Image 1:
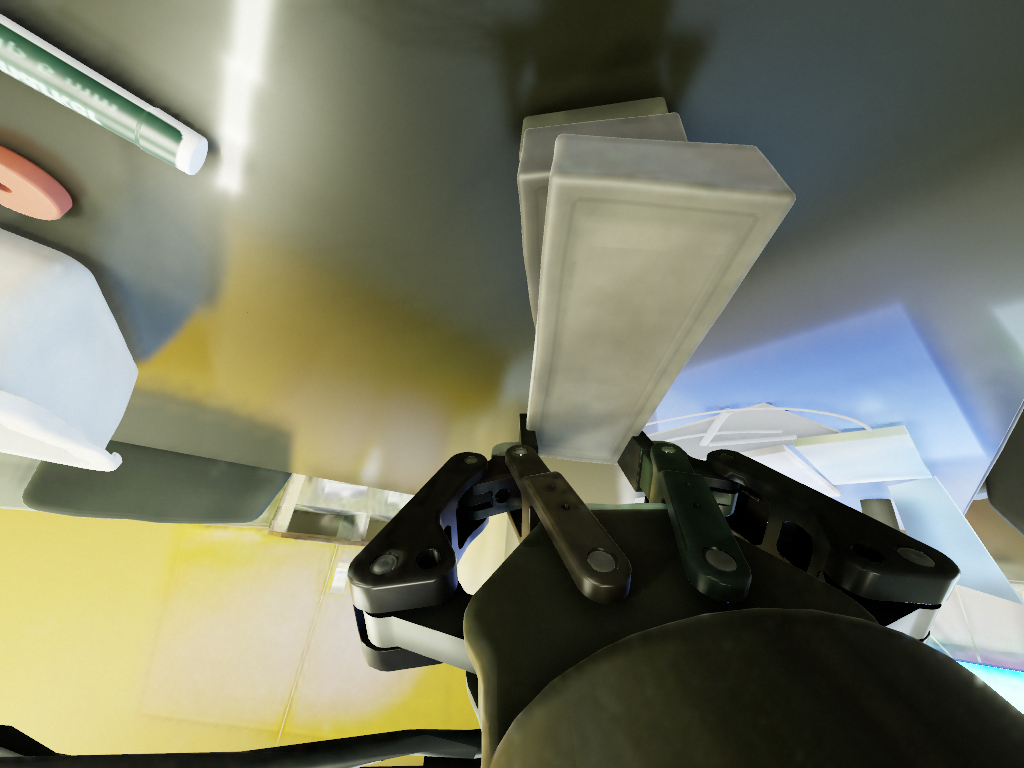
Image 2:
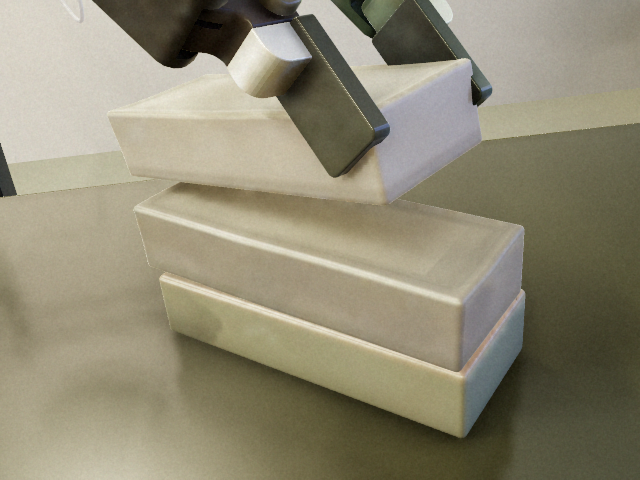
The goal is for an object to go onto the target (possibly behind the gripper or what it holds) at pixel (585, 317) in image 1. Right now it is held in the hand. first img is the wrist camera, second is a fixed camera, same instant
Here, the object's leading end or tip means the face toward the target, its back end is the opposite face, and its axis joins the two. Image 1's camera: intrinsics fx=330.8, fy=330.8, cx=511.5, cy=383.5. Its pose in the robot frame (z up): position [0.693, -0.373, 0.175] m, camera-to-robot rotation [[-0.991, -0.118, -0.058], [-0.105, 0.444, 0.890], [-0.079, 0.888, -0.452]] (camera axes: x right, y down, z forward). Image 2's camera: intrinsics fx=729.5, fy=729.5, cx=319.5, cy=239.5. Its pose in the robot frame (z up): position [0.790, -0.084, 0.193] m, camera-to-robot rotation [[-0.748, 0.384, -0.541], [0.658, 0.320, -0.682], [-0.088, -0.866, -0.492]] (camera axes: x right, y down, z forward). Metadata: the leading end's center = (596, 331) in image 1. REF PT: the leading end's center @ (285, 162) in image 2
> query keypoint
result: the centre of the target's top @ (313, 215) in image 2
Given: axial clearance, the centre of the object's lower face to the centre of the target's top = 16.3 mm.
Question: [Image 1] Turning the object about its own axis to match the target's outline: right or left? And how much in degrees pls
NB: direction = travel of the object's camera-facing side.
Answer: Left, 8°
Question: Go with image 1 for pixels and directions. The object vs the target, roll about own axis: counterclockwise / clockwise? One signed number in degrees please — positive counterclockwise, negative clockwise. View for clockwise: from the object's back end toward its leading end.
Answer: -8
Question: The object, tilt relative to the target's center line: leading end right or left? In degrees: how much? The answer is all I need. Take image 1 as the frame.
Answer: Left, 1°
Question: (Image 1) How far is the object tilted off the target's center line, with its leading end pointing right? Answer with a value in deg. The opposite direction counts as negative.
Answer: -1
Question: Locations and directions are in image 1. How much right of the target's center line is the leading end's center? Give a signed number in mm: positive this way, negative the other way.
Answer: 4.3
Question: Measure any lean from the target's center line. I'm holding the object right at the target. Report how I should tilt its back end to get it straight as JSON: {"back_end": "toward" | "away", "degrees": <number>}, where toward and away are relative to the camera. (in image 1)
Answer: {"back_end": "away", "degrees": 10}
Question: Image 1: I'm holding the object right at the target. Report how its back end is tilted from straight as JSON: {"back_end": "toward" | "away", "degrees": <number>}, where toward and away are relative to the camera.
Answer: {"back_end": "toward", "degrees": 10}
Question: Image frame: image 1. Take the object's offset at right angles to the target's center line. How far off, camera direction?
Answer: 11.4 mm too close to the camera.
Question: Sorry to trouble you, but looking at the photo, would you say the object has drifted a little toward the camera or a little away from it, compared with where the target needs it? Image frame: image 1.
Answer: toward
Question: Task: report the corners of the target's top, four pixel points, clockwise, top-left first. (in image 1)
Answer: (511, 175), (695, 157), (621, 384), (540, 384)
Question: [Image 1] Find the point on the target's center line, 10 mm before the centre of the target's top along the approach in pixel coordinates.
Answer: (586, 336)
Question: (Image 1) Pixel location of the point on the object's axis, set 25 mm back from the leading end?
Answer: (600, 381)
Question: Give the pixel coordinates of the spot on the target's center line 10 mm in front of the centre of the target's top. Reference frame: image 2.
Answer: (310, 189)
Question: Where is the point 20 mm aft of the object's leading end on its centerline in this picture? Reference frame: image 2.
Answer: (270, 105)
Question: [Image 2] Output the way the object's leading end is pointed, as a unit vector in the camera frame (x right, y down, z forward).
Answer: [0.24, 0.89, 0.39]
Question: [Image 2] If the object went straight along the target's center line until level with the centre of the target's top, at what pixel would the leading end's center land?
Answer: (291, 204)
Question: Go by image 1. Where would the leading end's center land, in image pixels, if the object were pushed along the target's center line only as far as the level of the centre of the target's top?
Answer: (595, 299)
